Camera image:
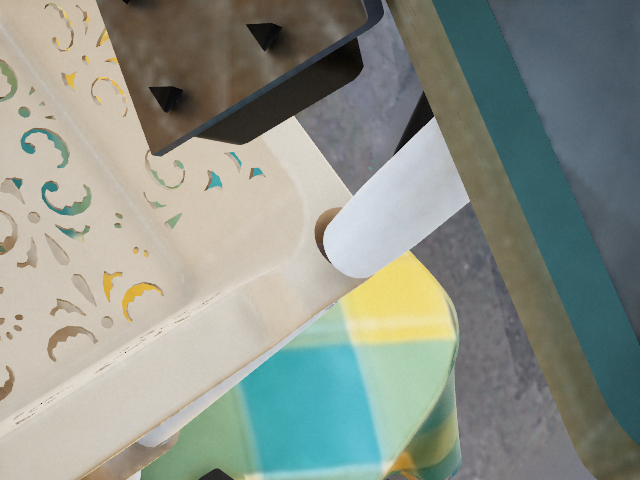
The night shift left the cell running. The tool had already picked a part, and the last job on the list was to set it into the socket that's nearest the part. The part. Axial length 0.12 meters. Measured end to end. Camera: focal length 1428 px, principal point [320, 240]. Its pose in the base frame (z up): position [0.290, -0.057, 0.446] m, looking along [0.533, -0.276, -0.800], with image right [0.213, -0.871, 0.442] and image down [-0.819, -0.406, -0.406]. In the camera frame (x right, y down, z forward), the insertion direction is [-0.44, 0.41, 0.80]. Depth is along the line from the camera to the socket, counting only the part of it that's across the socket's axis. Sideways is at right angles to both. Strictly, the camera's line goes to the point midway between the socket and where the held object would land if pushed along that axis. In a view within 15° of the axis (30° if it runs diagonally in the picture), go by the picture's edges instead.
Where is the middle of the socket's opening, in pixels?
[346, 239]

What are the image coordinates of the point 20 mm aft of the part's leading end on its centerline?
[395, 210]

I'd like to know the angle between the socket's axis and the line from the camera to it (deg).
38

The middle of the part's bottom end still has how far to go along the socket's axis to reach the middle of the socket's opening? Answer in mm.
8.0 mm

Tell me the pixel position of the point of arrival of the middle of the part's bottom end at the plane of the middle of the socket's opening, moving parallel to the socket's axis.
[336, 261]

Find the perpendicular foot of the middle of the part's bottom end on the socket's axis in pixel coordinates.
[362, 225]

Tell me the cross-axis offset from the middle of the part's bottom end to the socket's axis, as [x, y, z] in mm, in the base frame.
[6.6, -0.9, 0.0]

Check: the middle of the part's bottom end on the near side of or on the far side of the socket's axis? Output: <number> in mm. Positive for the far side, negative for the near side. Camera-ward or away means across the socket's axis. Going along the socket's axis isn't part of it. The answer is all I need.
-6.2

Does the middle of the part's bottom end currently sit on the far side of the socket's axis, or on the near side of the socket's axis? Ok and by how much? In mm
6.2 mm to the near side

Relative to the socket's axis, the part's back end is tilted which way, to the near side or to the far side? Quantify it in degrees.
1° to the near side

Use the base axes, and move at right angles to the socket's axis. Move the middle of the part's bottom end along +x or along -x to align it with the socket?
+x

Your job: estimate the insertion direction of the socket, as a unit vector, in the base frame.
[0.00, 0.00, -1.00]

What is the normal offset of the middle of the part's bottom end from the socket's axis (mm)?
6.7
